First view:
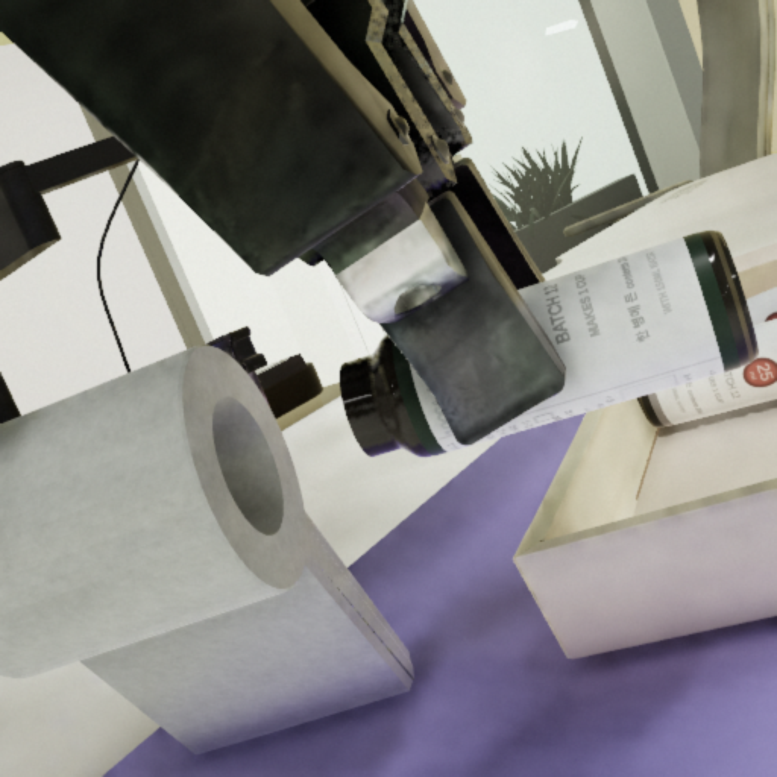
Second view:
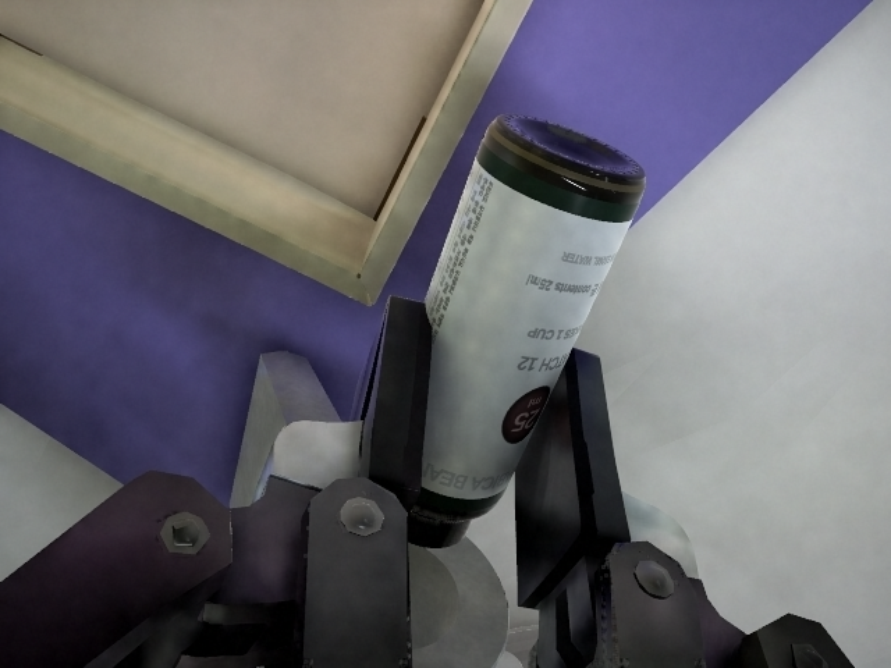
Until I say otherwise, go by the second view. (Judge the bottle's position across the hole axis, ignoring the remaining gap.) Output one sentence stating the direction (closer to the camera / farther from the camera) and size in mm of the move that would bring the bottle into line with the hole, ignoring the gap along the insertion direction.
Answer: Move it 2.6 mm farther from the camera.
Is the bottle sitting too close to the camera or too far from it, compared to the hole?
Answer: Too close
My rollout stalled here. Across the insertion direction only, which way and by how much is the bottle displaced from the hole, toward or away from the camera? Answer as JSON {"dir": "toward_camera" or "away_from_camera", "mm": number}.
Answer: {"dir": "toward_camera", "mm": 2.6}
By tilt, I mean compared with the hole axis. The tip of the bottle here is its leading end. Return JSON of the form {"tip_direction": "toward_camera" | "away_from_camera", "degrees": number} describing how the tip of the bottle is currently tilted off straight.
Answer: {"tip_direction": "toward_camera", "degrees": 3.2}
